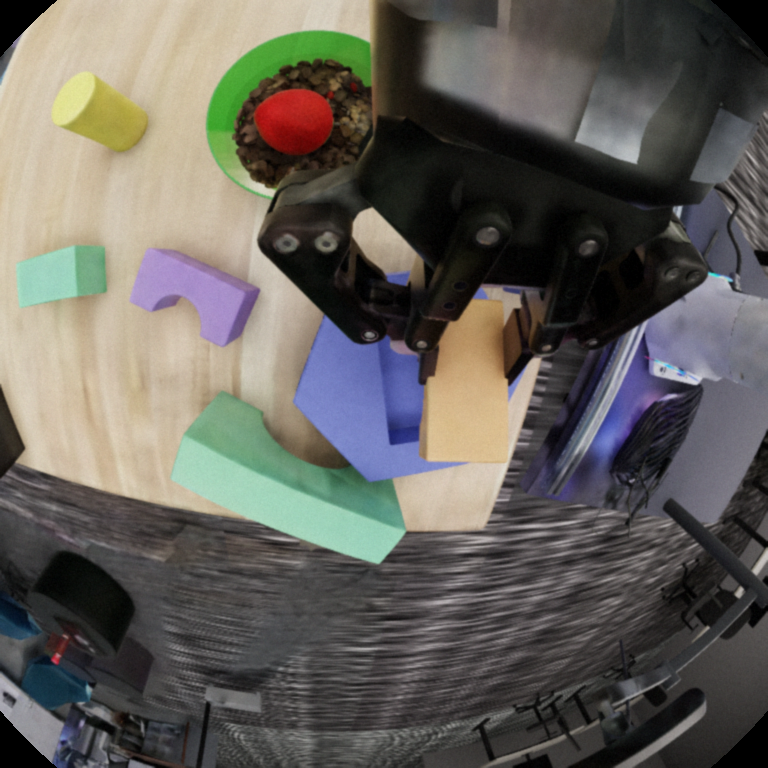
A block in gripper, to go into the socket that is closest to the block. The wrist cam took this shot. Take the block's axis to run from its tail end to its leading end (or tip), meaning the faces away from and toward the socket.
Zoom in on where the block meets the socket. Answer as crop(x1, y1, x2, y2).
crop(260, 180, 560, 480)
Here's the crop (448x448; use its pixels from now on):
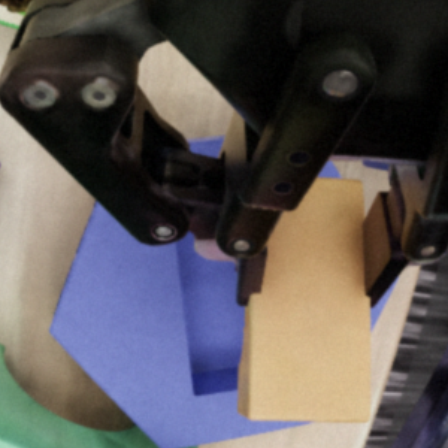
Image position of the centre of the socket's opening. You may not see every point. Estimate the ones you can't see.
[234, 303]
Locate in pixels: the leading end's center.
[289, 312]
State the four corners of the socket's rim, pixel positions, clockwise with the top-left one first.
[171, 213], [277, 199], [287, 381], [193, 397]
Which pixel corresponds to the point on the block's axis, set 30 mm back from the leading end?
[305, 301]
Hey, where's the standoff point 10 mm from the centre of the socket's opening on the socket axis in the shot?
[239, 312]
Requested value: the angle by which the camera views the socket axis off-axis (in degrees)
23.1°
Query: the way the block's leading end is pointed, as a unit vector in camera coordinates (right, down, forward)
[0.02, 0.14, 0.99]
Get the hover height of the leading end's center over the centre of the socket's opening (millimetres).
25.7 mm
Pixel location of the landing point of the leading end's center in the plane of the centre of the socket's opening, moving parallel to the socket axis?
[270, 291]
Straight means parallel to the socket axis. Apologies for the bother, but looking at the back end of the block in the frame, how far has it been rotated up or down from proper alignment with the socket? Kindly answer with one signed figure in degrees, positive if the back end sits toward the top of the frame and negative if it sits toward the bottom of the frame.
+27.1°
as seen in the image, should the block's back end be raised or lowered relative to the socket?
it should be lowered.
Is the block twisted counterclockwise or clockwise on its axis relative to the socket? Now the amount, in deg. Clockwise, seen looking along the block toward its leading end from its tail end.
Clockwise, 9.4°
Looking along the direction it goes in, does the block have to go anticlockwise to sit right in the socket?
Yes
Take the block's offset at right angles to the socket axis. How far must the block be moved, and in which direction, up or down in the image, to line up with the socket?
4.6 mm down
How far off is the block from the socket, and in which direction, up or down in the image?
4.6 mm up
